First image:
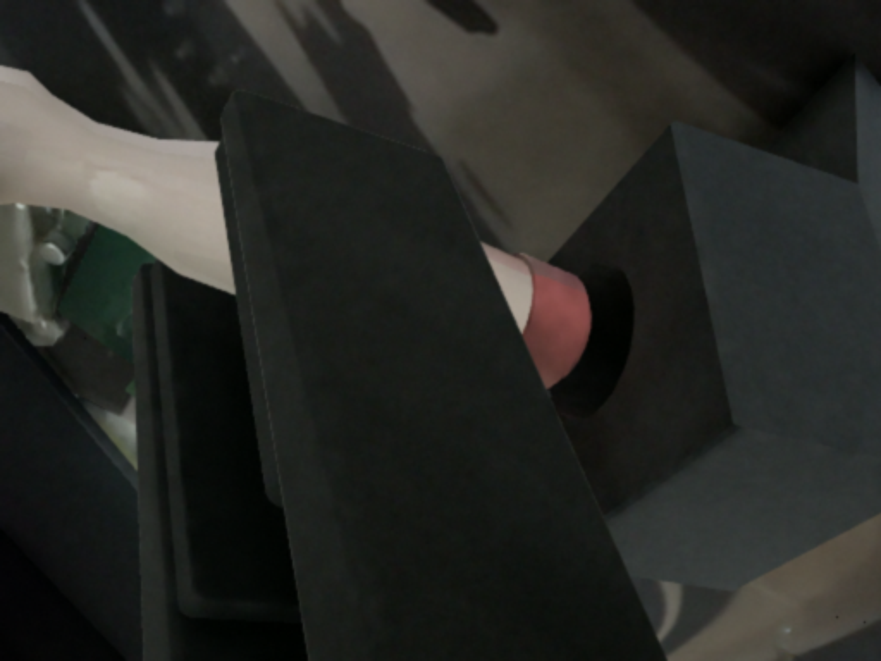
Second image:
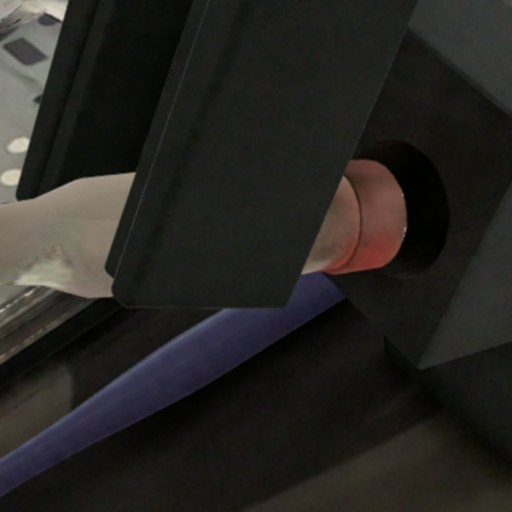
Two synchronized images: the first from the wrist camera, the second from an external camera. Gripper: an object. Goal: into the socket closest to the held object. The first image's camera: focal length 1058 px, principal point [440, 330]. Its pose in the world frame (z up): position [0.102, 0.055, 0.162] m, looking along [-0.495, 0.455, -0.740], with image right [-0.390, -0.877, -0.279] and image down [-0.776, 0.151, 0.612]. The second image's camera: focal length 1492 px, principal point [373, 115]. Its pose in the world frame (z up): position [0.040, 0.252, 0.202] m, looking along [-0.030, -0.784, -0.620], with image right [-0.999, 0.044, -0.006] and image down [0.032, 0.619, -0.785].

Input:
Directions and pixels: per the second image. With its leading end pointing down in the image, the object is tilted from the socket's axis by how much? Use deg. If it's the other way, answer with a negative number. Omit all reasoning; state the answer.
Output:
+5
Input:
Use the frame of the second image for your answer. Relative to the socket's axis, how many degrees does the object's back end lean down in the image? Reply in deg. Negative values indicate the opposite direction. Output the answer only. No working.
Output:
-5
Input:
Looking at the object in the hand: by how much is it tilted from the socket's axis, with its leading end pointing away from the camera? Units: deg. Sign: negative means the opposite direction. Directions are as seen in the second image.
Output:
-6
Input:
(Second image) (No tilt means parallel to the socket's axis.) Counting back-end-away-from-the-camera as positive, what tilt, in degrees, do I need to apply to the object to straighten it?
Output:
-6 degrees
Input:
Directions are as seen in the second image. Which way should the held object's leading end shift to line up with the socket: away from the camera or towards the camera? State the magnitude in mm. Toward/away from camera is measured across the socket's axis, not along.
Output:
Away, 0.2 mm
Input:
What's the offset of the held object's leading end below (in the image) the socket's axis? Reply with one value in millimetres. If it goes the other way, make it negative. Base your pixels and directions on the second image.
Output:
+0.2
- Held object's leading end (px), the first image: [559, 335]
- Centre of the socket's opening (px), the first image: [587, 340]
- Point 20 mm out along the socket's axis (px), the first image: [438, 303]
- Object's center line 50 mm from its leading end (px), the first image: [157, 192]
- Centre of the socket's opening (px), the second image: [394, 208]
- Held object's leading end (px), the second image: [377, 213]
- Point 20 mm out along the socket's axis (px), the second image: [291, 228]
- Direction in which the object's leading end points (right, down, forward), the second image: [0.75, -0.02, 0.66]
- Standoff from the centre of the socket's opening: 3.8 mm
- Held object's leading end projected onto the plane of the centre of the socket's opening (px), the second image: [396, 209]
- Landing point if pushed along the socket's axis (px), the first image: [586, 341]
